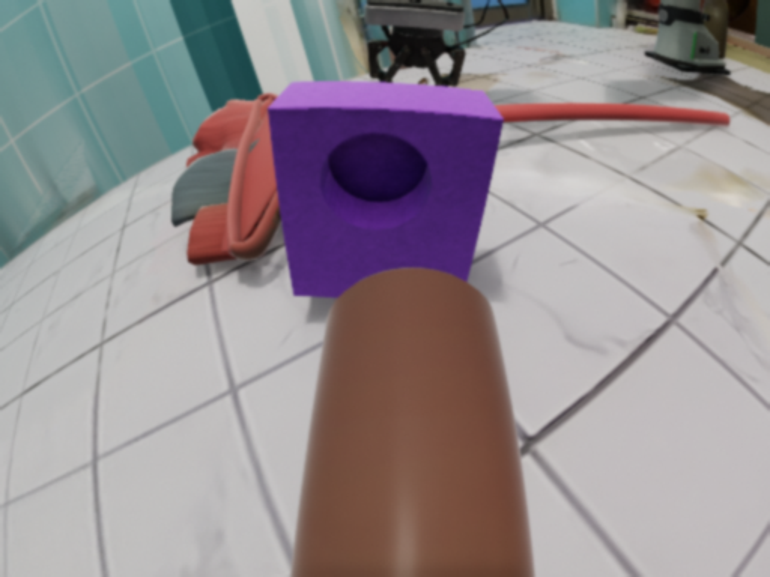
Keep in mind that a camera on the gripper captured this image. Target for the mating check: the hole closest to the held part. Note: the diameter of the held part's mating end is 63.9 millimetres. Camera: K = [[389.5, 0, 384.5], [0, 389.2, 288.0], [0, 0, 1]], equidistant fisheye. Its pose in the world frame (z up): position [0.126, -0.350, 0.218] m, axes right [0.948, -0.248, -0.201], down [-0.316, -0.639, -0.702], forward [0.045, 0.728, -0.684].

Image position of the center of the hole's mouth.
(375, 184)
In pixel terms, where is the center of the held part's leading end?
(410, 327)
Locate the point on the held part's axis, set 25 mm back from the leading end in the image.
(411, 382)
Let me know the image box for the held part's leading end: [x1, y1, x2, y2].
[330, 266, 491, 372]
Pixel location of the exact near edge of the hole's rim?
(375, 132)
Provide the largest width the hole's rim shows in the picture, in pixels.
111
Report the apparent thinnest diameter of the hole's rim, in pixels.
96
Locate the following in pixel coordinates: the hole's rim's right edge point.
(431, 186)
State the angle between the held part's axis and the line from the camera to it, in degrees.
49
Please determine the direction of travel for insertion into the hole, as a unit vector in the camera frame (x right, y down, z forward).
[0.02, -0.70, 0.71]
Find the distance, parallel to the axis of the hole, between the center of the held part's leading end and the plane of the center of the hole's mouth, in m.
0.1046 m
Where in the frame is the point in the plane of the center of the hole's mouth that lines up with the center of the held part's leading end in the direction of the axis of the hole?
(405, 188)
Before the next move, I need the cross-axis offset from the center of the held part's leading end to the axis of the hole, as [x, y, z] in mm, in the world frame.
[-16.3, 4.7, 6.1]
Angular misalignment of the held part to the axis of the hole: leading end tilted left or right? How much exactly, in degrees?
0°
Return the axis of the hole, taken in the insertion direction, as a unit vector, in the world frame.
[0.28, 0.96, 0.00]
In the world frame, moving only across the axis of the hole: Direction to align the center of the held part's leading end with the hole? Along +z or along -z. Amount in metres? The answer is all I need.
0.0061 m +z
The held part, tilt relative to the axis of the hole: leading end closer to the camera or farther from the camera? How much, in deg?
1° farther
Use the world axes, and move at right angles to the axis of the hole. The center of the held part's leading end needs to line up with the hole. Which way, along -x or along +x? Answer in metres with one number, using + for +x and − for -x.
-0.0163
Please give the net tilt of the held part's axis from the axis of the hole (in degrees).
1
